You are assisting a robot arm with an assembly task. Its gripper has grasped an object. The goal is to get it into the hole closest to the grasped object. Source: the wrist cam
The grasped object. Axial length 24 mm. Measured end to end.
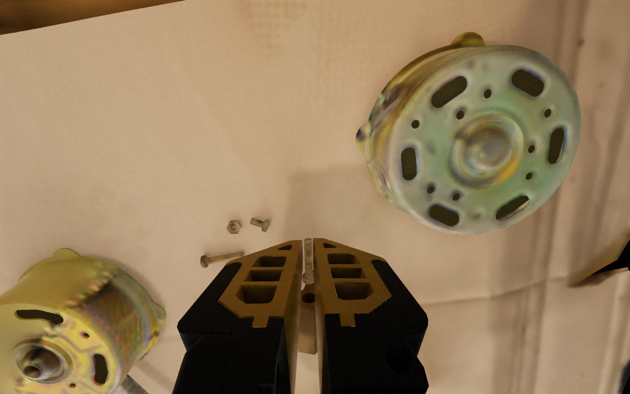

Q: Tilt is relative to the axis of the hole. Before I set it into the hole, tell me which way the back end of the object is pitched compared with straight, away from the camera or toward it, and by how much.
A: Toward the camera by 8°

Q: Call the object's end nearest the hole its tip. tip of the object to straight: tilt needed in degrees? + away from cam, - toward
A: -8°

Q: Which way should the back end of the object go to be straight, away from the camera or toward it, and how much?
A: Away from the camera, 8 degrees.
